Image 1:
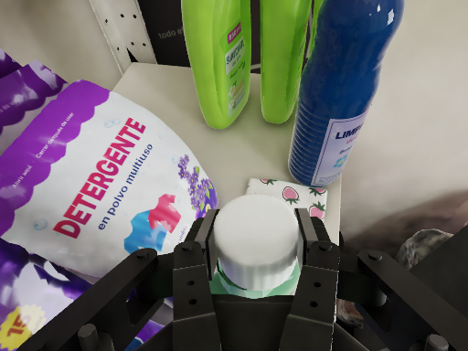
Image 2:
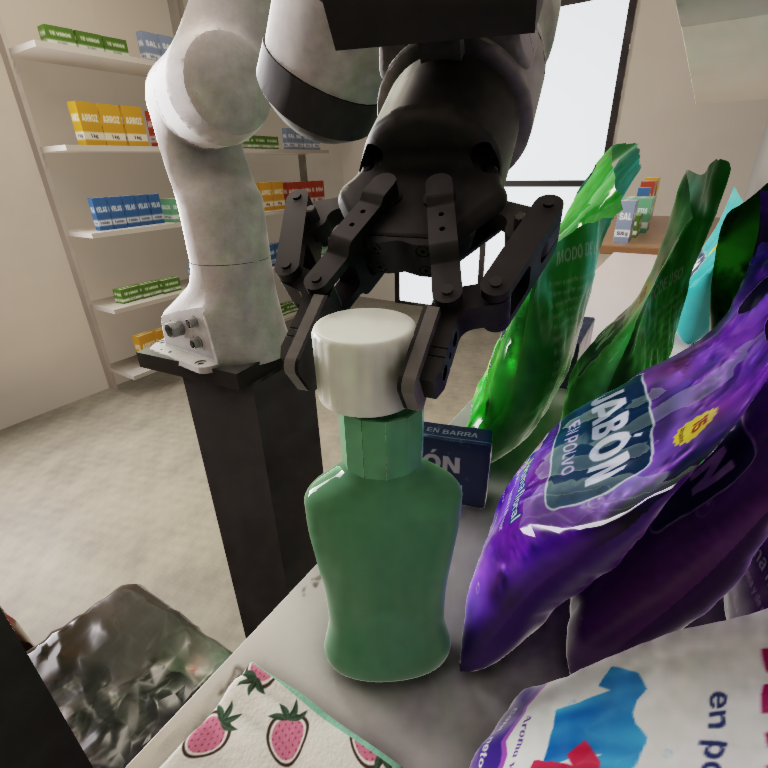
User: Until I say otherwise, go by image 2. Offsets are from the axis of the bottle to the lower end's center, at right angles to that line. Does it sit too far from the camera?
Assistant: Yes.

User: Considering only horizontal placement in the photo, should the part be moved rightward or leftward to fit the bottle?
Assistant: It should be moved rightward.

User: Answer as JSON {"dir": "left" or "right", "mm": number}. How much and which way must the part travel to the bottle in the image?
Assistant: {"dir": "right", "mm": 5.6}

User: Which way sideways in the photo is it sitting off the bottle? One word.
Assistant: left

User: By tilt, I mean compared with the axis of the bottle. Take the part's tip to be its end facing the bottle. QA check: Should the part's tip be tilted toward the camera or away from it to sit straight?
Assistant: The tip should be tilted 3.8° toward the camera.

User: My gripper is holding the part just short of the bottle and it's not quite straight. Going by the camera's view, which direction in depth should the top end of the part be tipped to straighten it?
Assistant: Away from the camera

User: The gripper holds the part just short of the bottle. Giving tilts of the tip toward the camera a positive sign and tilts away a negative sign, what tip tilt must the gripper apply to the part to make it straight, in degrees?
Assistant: +3.8°
